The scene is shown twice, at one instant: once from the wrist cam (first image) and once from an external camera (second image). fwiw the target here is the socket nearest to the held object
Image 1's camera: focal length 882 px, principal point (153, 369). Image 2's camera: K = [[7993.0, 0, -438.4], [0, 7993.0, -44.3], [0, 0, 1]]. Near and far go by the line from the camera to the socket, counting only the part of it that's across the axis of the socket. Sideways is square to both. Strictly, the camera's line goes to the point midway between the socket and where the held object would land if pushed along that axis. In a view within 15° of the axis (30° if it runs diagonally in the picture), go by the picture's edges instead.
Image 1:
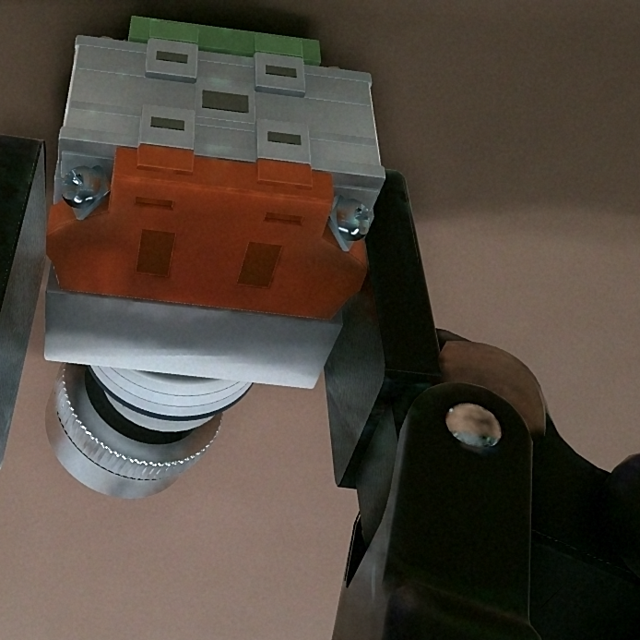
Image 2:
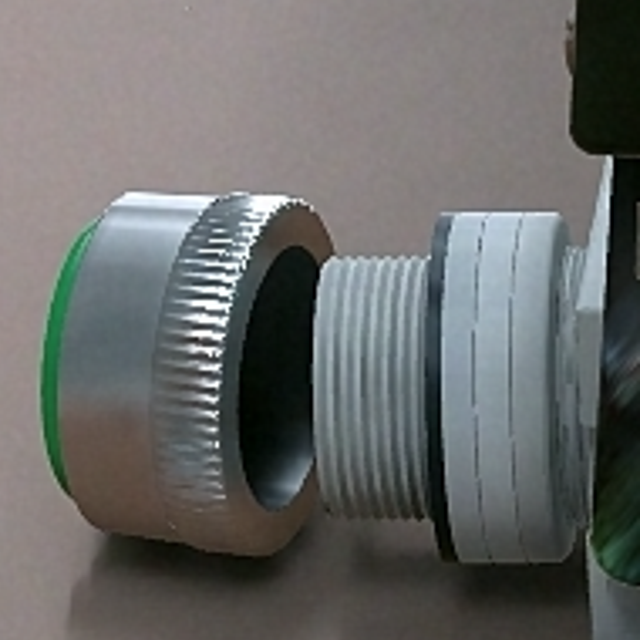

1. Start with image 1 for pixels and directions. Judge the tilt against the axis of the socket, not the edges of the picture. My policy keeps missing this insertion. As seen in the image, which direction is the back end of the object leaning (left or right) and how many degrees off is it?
Left, 12.2 degrees

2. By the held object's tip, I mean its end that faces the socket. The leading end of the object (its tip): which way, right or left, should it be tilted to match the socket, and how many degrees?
Left, 12.2°

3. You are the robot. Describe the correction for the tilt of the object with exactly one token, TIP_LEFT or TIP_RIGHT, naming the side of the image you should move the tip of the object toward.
TIP_LEFT

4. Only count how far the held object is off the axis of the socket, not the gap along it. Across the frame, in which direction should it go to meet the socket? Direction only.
left
